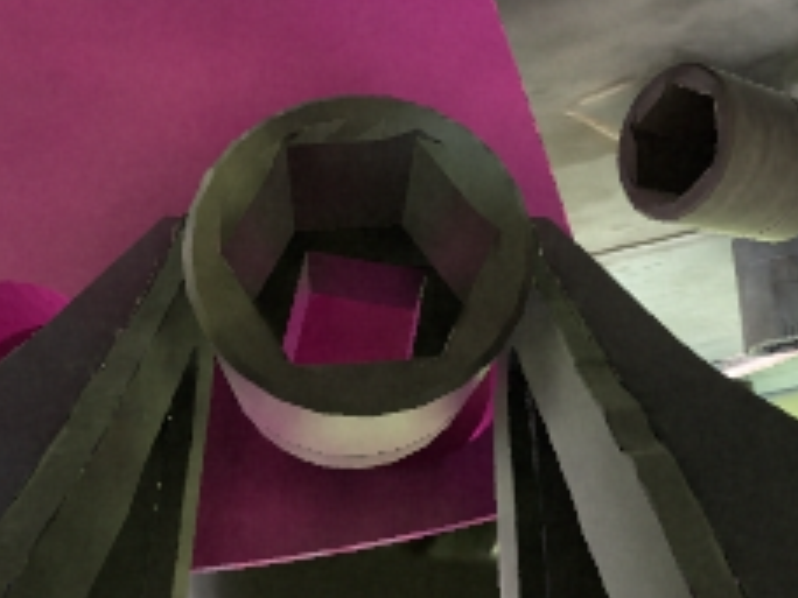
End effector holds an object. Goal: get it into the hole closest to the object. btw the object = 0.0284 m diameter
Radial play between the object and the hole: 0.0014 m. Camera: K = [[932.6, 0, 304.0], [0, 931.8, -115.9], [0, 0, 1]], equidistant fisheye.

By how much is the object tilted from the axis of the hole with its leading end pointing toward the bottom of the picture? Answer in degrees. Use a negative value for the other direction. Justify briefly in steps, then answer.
Leading end at (351, 351)
30 mm back along its center line: (357, 273)
If it were straight, that would be at (351, 282)
The difference has a component of 9.4 px toward the top of the picture
At about 10.72 px/mm, that's 9.4 / 10.72 = 0.9 mm
Its tail end leans asin(0.9 / 30) = 2° that way, so its leading end points toward the bottom of the picture
So: +2
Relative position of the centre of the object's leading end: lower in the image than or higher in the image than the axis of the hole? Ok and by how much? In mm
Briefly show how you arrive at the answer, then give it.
Leading end at (351, 351), hole at (387, 345)
Gap along the axis ≈ 3.5 mm
Pushed straight in, it lands at (351, 357)
Its miss has a component of 11.1 px toward the bottom of the picture
Scale that way ≈ 7.87 px/mm
Offset = 11.1 / 7.87 = 1.4 mm
So: 1.4 mm lower
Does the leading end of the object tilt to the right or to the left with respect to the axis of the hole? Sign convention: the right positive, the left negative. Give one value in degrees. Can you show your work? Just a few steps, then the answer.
Leading end at (351, 351)
30 mm back along its center line: (357, 273)
If it were straight, that would be at (351, 282)
The difference has a component of 6.5 px to the right
At about 11.51 px/mm, that's 6.5 / 11.51 = 0.6 mm
Its tail end leans asin(0.6 / 30) = 1° that way, so its leading end points to the left
So: -1
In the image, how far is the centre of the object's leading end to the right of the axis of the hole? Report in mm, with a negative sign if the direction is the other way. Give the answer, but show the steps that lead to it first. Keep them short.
Leading end at (351, 351), hole at (387, 345)
Gap along the axis ≈ 3.5 mm
Pushed straight in, it lands at (351, 357)
Its miss has a component of 35.9 px to the left
Scale that way ≈ 8.38 px/mm
Offset = 35.9 / 8.38 = 4.3 mm
So: -4.3
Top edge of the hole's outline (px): (382, 225)
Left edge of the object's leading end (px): (228, 351)
